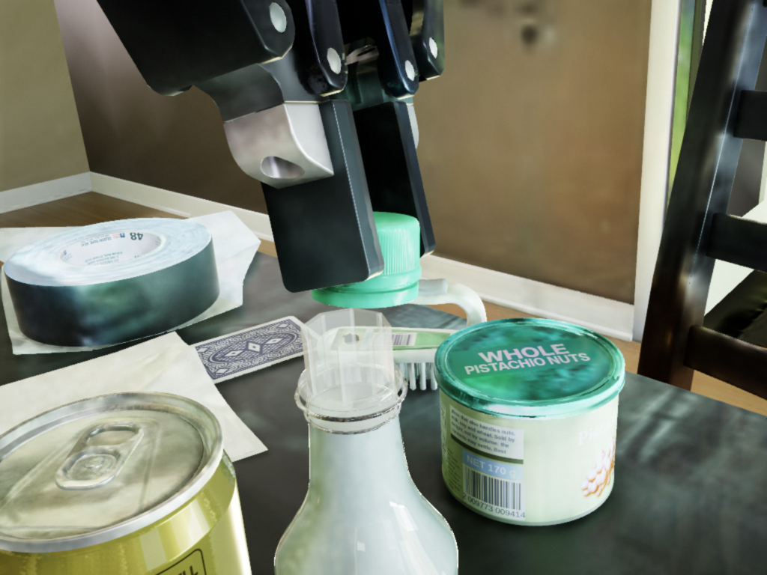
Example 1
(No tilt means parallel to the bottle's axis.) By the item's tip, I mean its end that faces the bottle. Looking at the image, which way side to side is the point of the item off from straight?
Left
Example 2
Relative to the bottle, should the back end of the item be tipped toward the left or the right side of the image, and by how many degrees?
Toward the left side, 4 degrees
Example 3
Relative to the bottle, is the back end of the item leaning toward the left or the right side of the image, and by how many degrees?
Toward the right side, 4 degrees
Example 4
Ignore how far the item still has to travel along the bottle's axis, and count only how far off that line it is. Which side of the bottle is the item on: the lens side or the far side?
the far side
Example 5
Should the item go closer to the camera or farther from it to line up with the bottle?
Closer
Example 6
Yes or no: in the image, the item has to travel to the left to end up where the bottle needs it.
Yes
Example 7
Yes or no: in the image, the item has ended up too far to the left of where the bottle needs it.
No
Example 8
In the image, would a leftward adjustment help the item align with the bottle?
Yes
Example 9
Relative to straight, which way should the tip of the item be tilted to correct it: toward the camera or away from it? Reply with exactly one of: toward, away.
away
